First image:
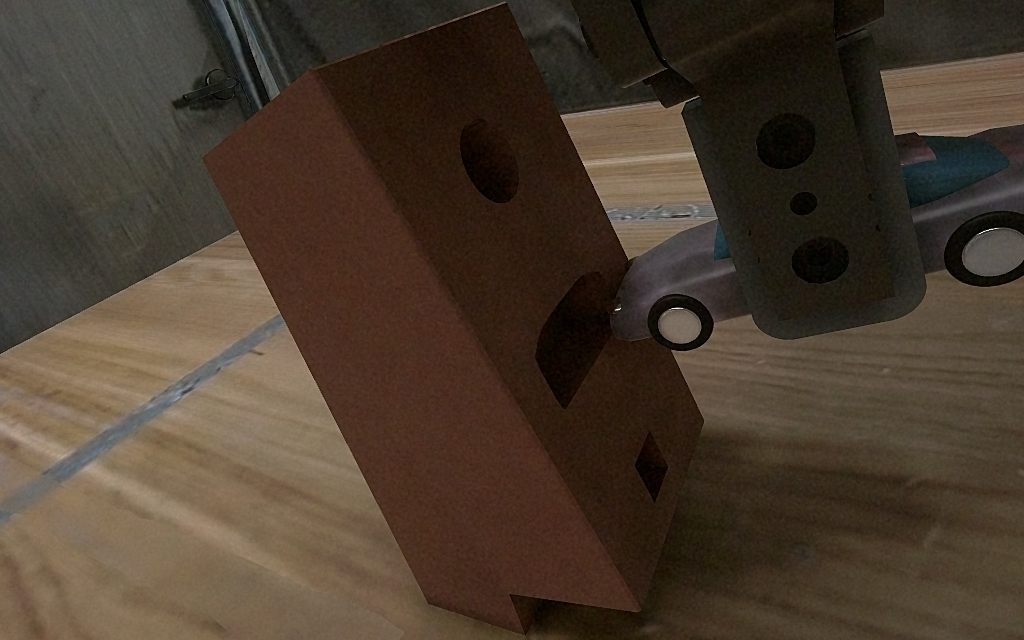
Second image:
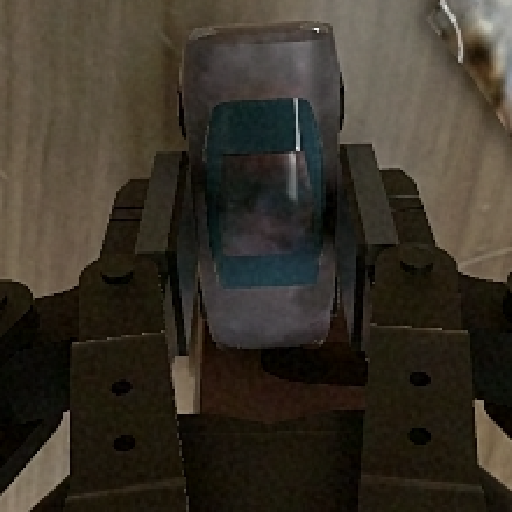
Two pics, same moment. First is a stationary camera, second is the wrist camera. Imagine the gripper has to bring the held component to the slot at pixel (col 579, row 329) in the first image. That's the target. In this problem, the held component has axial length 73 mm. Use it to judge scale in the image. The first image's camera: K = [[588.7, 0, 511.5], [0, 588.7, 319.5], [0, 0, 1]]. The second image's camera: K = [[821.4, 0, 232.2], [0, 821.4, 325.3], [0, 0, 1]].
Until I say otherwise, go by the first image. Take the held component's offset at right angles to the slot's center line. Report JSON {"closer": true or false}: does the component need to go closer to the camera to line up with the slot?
{"closer": true}

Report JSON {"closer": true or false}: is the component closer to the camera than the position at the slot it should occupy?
{"closer": false}

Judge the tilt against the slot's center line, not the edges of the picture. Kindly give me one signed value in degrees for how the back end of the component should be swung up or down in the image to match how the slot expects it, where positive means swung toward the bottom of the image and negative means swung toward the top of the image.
+2°

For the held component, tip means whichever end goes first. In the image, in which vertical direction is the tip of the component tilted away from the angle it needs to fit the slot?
Down

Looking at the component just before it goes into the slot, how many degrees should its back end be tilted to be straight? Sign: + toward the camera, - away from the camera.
+9°
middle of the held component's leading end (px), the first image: (616, 300)
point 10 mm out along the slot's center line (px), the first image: (627, 319)
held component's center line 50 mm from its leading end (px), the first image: (908, 220)
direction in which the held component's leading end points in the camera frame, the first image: [-0.83, 0.24, 0.50]
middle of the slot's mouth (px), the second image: (328, 362)
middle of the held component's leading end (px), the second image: (270, 345)
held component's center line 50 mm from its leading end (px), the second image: (262, 143)
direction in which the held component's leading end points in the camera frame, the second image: [0.06, 0.76, 0.64]
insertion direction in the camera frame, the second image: [-0.10, 0.74, 0.66]
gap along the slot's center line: 1.7 mm
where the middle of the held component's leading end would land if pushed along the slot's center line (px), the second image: (269, 351)
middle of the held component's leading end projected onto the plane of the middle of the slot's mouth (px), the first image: (609, 302)
